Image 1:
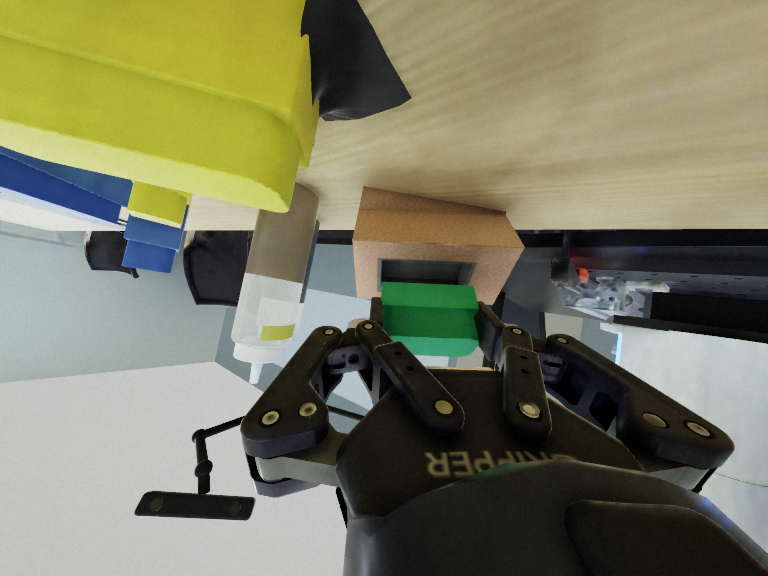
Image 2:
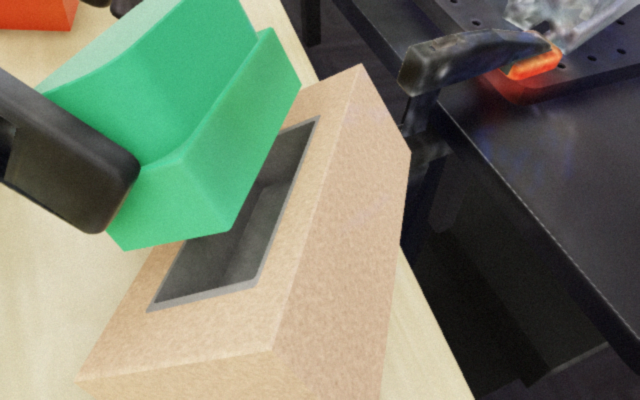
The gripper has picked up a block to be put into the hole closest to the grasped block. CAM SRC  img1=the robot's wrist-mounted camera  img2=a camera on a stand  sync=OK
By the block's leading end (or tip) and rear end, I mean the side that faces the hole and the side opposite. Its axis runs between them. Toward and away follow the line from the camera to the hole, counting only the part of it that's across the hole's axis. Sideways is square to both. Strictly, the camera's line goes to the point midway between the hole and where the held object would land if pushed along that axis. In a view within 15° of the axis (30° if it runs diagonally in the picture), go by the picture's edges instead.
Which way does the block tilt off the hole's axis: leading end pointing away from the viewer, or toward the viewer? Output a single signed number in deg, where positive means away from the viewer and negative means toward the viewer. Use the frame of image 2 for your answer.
3
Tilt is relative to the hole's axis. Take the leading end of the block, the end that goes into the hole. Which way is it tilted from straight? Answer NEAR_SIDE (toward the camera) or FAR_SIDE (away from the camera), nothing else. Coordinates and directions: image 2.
FAR_SIDE
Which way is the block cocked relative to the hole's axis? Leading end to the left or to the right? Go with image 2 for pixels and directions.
Left
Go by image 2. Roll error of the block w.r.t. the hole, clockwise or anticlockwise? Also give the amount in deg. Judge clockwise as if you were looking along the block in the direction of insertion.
0°
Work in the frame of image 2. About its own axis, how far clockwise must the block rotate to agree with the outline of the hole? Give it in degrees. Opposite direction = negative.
0
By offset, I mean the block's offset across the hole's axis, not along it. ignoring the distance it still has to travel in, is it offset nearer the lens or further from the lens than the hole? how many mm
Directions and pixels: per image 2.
nearer the lens, 2.7 mm
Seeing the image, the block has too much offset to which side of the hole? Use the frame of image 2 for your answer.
The right
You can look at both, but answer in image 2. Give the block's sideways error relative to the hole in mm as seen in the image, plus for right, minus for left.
+3.3 mm
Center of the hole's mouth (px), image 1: (423, 278)
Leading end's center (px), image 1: (424, 297)
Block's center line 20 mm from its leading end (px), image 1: (426, 321)
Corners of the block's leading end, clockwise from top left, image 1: (381, 281), (474, 285), (461, 310), (380, 306)
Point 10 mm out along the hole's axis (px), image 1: (424, 288)
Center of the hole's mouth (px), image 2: (243, 202)
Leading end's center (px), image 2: (222, 157)
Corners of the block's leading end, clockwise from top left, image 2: (218, 110), (302, 83), (229, 230), (121, 252)
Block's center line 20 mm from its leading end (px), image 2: (180, 93)
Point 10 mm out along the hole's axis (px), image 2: (221, 176)
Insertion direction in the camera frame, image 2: [0.50, 0.71, 0.50]
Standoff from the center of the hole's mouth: 15.0 mm
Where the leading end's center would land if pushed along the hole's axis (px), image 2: (254, 197)
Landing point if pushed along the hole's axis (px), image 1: (422, 282)
